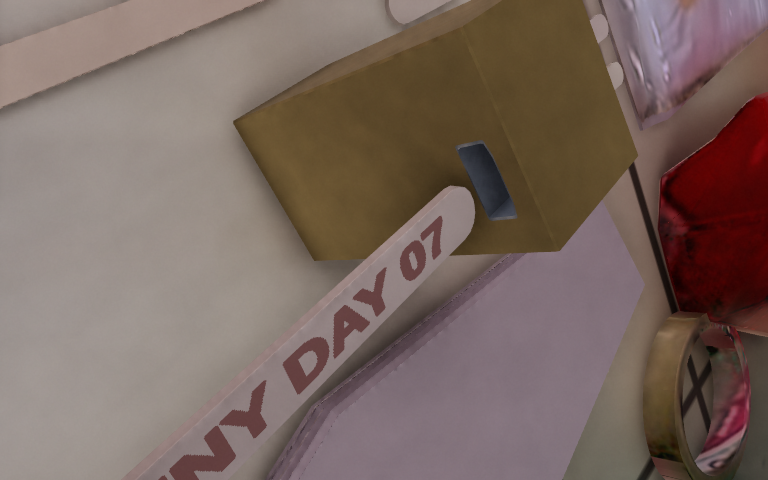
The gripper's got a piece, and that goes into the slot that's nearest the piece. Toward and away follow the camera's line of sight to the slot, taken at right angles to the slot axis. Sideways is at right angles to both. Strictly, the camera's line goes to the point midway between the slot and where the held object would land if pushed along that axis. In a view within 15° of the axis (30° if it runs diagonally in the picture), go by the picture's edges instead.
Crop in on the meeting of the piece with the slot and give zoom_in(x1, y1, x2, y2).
zoom_in(340, 100, 560, 320)
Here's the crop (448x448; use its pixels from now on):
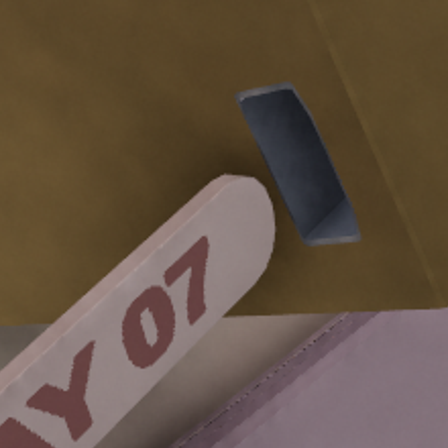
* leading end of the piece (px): (263,204)
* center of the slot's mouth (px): (300,166)
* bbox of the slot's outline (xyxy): [238, 86, 363, 240]
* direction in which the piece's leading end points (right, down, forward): [0.62, -0.55, 0.56]
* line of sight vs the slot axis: 46 degrees
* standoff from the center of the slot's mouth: 2.6 mm
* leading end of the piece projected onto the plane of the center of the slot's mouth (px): (279,188)
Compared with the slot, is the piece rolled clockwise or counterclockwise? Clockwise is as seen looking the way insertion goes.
clockwise
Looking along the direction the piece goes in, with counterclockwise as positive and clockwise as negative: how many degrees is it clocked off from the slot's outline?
-13°
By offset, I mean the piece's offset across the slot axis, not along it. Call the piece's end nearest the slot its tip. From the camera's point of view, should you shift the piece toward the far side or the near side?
The near side
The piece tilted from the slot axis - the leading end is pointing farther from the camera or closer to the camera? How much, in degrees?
0 degrees
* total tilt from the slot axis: 0 degrees
